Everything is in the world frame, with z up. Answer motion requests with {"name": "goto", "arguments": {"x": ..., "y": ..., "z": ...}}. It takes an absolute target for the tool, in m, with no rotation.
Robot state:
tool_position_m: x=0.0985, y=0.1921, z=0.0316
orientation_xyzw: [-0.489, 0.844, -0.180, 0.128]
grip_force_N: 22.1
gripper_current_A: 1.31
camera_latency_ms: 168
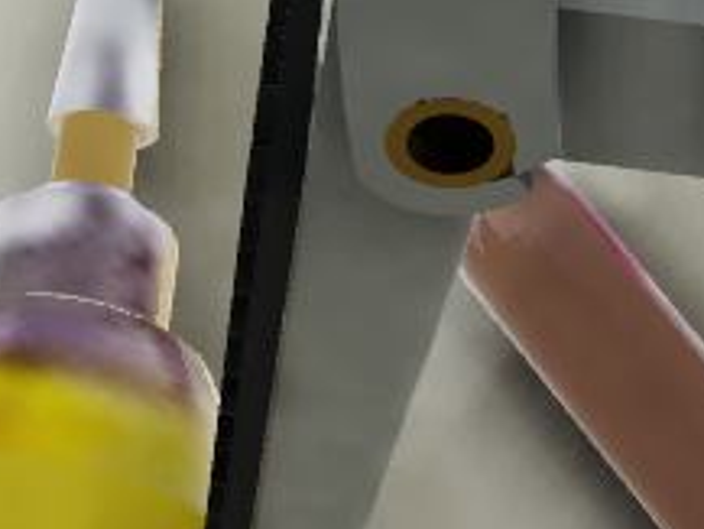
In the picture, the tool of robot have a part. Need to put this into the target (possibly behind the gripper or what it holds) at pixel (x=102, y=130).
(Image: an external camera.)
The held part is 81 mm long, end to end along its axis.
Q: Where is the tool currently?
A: x=0.0985, y=0.1921, z=0.0316
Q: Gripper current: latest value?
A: 1.31 A
